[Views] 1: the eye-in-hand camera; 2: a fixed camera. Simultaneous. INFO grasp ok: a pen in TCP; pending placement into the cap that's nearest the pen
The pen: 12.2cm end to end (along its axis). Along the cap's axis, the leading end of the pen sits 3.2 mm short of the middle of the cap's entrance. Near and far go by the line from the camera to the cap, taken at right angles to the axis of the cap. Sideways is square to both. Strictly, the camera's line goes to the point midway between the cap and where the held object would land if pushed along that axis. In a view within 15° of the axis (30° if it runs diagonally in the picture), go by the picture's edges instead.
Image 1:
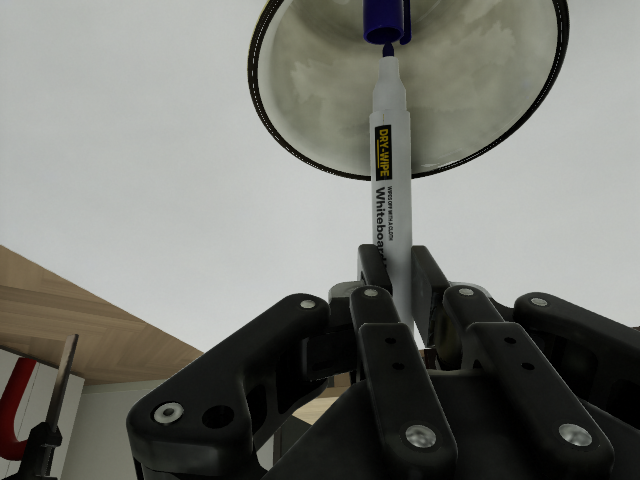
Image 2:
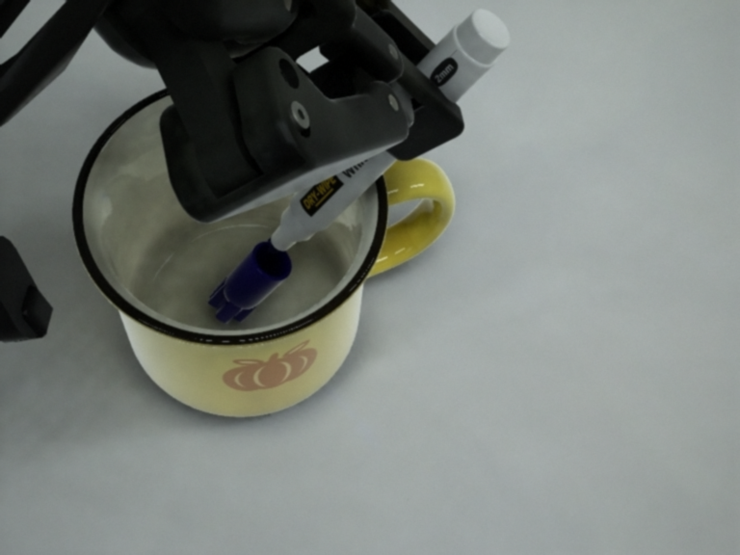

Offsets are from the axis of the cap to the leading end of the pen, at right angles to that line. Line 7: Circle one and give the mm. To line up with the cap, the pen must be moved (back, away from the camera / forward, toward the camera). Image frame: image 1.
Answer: Back, away from the camera, 2.3 mm
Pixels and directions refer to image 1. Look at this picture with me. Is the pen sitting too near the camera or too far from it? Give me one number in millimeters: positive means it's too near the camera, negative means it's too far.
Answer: +2.3 mm
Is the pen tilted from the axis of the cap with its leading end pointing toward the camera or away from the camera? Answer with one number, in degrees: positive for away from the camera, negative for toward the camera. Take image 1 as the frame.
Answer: 0
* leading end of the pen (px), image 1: (388, 40)
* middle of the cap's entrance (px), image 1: (383, 35)
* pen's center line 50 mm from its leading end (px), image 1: (390, 171)
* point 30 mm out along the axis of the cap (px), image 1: (385, 112)
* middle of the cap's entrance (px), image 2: (272, 260)
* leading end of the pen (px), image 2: (270, 252)
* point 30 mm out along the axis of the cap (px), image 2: (315, 217)
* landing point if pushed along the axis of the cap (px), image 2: (265, 256)
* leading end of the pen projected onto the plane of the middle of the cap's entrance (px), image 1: (387, 32)
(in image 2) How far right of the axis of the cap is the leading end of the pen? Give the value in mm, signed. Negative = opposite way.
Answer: -2.6
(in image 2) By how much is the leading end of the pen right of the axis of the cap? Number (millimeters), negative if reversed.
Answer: -2.6
